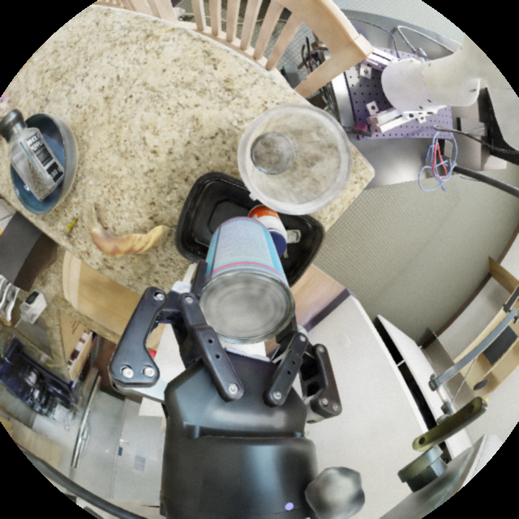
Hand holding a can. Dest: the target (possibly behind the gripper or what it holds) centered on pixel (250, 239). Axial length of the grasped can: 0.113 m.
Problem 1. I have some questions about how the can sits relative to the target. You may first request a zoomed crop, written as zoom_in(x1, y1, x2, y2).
zoom_in(100, 80, 380, 360)
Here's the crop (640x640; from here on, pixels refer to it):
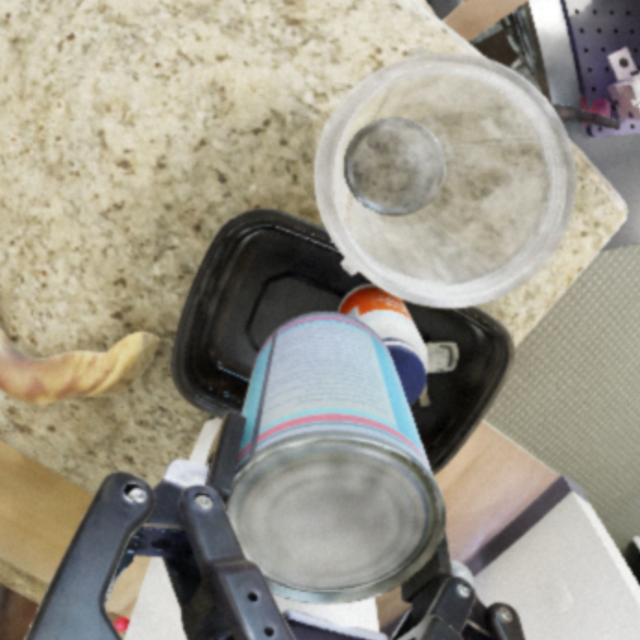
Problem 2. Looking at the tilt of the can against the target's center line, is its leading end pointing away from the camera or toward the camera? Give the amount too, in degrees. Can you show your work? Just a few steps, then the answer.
If it were straight, the can would be seen about 27° from end-on
It's seen about 26° from end-on
Its rear end leans 27 - 26 = 1° toward the camera, so its leading end points away from the camera
Answer: away, 1°
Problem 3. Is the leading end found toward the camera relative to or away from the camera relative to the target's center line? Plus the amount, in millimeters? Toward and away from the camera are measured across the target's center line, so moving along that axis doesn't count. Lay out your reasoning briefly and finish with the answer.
Leading end at (323, 377), target at (344, 365)
Gap along the axis ≈ 71.1 mm
Pushed straight in, it lands at (322, 327)
Its miss has a component of 38.9 px toward the camera
Scale that way ≈ 1.39 px/mm
Offset = 38.9 / 1.39 = 28.0 mm
Answer: toward, 28.0 mm
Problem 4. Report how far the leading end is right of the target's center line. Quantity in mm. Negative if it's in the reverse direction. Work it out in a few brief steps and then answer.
Leading end at (323, 377), target at (344, 365)
Gap along the axis ≈ 71.1 mm
Pushed straight in, it lands at (322, 327)
Its miss has a component of 19.5 px left
Scale that way ≈ 1.51 px/mm
Offset = 19.5 / 1.51 = 12.9 mm
Answer: -12.9
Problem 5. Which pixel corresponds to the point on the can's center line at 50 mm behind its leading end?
(326, 429)
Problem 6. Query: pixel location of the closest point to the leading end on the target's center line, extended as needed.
(351, 421)
